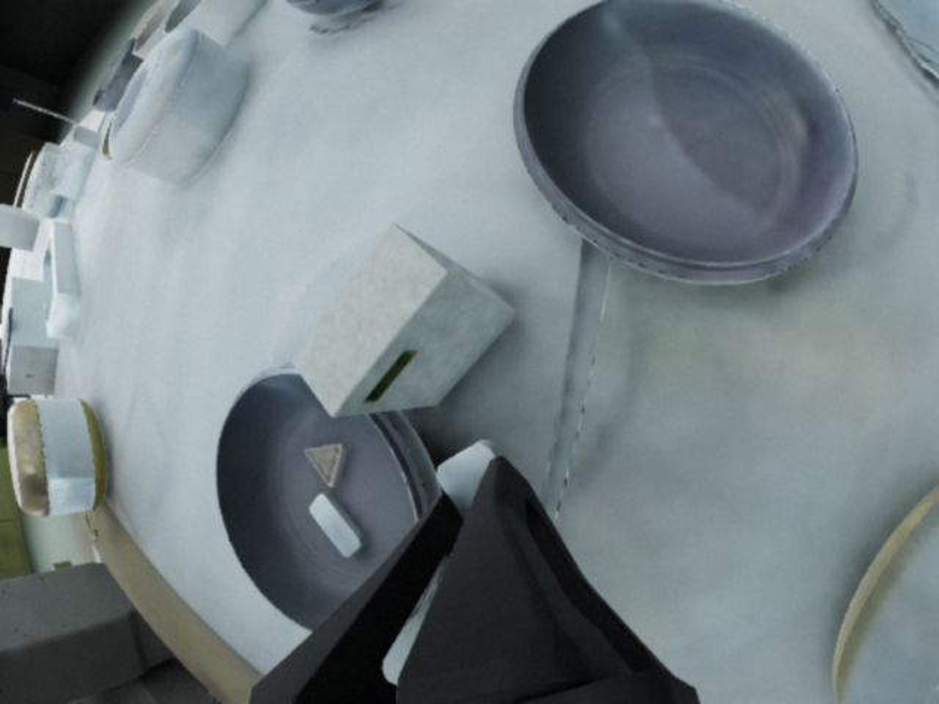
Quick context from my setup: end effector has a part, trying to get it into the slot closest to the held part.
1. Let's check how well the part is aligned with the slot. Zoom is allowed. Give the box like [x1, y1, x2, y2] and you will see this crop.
[280, 240, 540, 500]
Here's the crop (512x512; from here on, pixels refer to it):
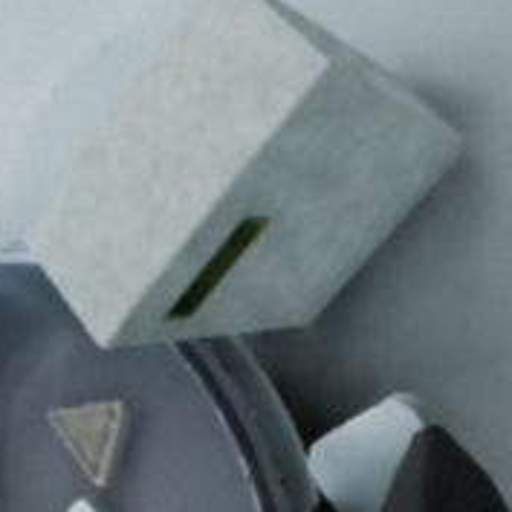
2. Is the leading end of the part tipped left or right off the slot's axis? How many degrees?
right, 11 deg
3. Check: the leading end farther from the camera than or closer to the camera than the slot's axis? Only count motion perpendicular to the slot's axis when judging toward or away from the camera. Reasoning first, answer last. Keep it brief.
Leading end at [354, 418], slot at [215, 269]
Gap along the axis ≈ 33.8 mm
Pushed straight in, it lands at [211, 258]
Its miss has a component of 11.5 px closer to the camera
Scale that way ≈ 2.47 px/mm
Offset = 11.5 / 2.47 = 4.7 mm
Answer: closer
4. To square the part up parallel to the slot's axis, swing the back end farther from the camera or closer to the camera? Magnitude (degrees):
closer, 11 deg
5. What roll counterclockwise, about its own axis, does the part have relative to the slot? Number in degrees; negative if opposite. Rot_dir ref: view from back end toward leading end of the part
+1
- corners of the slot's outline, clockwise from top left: [243, 220], [266, 223], [191, 314], [165, 316]
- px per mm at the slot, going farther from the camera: 2.4
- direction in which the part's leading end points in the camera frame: [-0.53, -0.83, 0.16]
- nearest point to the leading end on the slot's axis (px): [354, 425]
